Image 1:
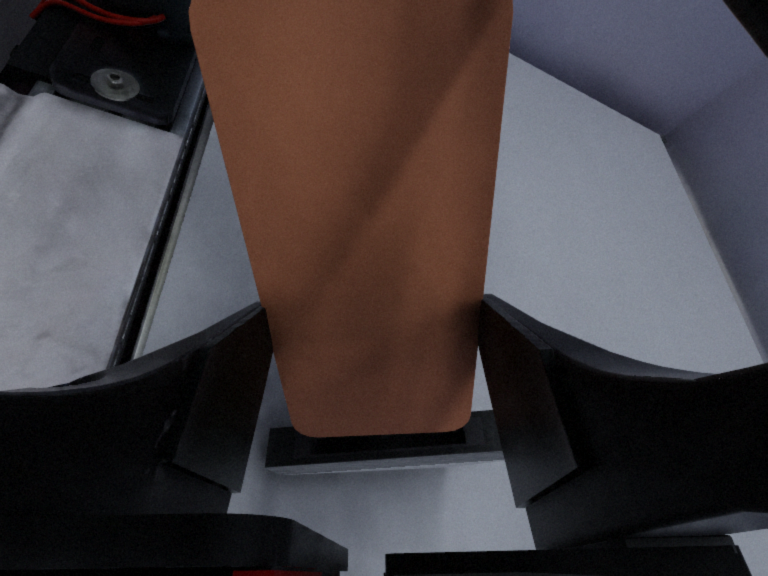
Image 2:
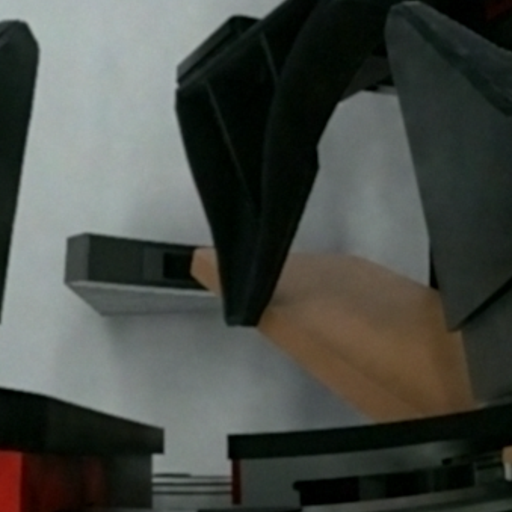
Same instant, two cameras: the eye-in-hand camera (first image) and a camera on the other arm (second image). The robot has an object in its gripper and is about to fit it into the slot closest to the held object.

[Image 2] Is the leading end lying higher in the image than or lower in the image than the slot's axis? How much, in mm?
2 mm higher
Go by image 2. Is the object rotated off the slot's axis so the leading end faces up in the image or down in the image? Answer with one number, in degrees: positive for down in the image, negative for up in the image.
-20.9
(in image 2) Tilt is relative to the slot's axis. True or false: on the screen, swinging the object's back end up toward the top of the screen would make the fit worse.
False
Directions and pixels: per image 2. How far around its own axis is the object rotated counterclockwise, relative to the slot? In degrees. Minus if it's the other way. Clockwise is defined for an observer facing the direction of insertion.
1.5
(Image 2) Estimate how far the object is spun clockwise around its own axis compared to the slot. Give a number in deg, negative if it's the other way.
-1.5
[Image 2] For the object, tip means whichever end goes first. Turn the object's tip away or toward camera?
toward
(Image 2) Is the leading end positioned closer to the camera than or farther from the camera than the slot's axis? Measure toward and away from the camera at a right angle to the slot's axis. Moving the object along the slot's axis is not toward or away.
closer
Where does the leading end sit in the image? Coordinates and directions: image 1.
[381, 426]
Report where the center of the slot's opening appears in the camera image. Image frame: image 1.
[386, 437]
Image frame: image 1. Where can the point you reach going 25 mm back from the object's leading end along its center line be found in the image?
[379, 386]
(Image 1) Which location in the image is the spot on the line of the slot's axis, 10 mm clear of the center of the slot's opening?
[382, 432]
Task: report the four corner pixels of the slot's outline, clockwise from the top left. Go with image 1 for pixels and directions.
[311, 432], [462, 420], [466, 443], [310, 454]
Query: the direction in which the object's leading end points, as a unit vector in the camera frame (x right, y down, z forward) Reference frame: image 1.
[0.05, 0.84, 0.53]
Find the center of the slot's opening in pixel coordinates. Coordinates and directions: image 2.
[244, 271]
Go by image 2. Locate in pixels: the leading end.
[274, 261]
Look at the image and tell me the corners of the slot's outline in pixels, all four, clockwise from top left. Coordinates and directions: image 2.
[163, 252], [316, 263], [316, 286], [162, 278]
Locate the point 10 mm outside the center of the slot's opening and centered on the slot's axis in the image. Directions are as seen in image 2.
[258, 269]
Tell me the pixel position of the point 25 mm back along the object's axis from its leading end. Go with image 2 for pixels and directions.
[304, 279]
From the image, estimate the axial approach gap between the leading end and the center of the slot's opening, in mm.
25
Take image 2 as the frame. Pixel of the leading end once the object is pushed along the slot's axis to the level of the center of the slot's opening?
[240, 267]
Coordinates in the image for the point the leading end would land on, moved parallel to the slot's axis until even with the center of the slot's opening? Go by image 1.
[390, 440]
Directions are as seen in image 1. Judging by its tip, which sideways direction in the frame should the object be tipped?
Right
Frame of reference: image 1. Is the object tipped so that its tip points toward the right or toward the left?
Its tip points toward the left.
